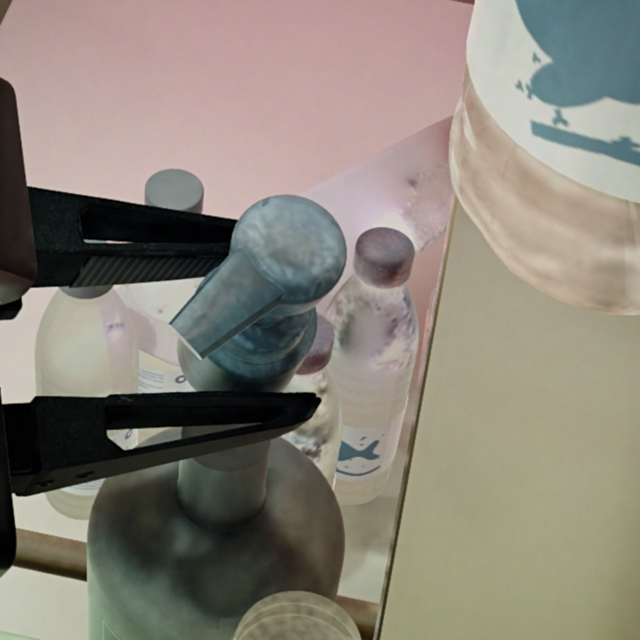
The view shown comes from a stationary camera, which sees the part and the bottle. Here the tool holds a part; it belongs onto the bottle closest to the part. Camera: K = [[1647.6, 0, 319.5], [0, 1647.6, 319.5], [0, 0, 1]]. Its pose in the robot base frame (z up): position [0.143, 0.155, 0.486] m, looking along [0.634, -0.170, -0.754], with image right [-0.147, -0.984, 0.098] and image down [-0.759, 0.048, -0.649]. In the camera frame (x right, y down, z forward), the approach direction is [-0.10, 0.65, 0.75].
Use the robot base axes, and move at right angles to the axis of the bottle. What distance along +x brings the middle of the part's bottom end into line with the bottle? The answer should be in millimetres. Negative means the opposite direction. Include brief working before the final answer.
Move right ≈ -0.7 mm, along [-0.19, -0.98, 0.00]
Move farther from the camera ≈ 3.5 mm, along [0.98, -0.19, 0.00]
x: -0.7 × -0.19 + 3.5 × 0.98 = 3.6 mm
So: 3.6
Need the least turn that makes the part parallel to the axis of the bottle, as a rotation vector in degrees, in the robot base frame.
[-4, 21, 0]
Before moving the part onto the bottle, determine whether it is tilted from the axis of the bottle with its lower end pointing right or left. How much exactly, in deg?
7° left
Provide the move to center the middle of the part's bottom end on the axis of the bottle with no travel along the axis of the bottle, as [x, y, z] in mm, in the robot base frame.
[3.5, 0.1, 0.0]
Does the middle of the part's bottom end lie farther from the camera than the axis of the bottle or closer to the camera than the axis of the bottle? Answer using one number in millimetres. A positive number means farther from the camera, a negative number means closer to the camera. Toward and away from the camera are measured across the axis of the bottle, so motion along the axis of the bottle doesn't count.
-3.5
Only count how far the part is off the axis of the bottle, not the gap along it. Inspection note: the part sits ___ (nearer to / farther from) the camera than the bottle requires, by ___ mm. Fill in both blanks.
Nearer to, 3.5 mm
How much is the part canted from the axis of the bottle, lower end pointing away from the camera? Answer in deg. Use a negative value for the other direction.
21
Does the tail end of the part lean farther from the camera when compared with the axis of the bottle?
No
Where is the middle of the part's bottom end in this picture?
(237, 351)
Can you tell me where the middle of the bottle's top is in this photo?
(226, 434)
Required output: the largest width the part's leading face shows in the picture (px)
122
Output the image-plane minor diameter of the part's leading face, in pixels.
113
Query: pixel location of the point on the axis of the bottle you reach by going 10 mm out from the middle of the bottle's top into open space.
(228, 411)
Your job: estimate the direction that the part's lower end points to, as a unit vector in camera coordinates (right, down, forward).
[-0.20, 0.33, 0.92]
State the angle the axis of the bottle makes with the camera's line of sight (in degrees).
37
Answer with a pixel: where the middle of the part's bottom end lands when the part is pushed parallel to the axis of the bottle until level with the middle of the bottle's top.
(228, 445)
